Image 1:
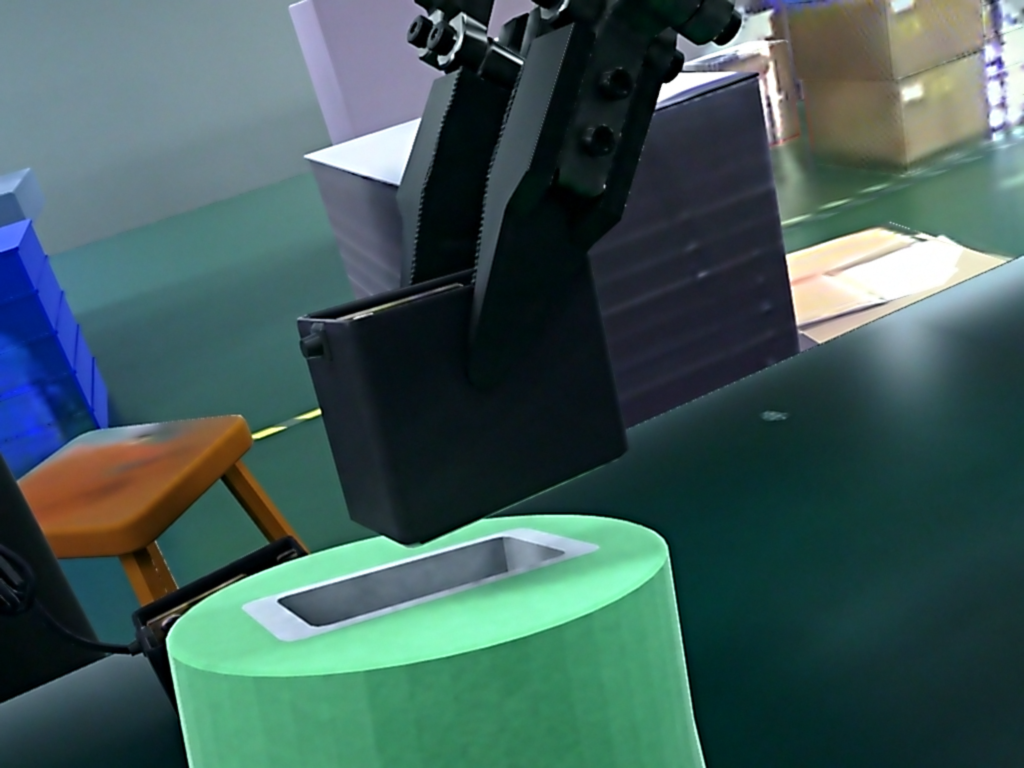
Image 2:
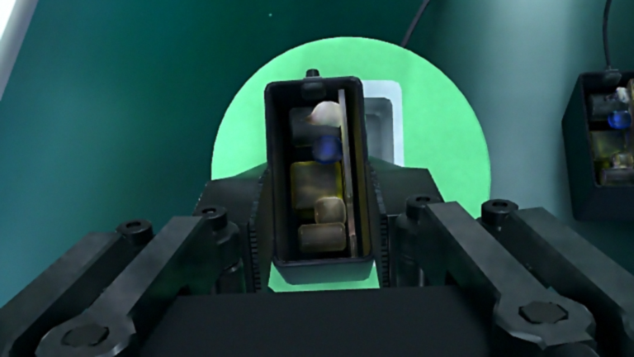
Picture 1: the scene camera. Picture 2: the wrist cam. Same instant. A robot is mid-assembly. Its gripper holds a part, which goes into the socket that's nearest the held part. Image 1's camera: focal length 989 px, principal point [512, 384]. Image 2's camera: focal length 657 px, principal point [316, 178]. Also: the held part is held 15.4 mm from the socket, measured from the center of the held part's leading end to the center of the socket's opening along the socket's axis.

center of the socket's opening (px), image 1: [421, 576]
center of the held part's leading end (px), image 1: [492, 489]
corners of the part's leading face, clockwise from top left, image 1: [347, 524], [558, 438], [636, 455], [408, 555]
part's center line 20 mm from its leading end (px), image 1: [468, 388]
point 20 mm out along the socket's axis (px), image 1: [404, 475]
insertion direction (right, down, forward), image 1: [0.16, 0.99, 0.07]
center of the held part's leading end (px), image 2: [322, 203]
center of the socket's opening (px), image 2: [353, 171]
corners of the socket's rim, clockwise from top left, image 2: [310, 97], [392, 97], [396, 247], [312, 248]
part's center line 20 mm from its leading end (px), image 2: [320, 187]
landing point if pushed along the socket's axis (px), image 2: [319, 208]
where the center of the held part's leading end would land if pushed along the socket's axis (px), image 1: [505, 568]
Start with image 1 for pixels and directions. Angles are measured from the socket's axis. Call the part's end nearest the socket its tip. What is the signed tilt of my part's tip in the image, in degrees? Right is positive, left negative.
4°
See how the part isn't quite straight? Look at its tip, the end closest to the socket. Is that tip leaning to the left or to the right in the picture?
Right
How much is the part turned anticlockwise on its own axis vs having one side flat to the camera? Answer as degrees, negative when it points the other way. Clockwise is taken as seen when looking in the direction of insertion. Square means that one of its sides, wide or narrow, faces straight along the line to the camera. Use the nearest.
27
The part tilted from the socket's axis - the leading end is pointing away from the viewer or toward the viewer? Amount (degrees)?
8° away
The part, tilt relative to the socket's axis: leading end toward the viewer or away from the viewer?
away
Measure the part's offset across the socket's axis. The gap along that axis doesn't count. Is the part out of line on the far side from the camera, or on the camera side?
On the camera side, 5.9 mm.
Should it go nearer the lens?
No
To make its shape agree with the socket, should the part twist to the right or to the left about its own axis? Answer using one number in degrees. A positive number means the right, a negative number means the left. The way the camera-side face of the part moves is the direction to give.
-3
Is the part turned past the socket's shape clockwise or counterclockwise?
counterclockwise
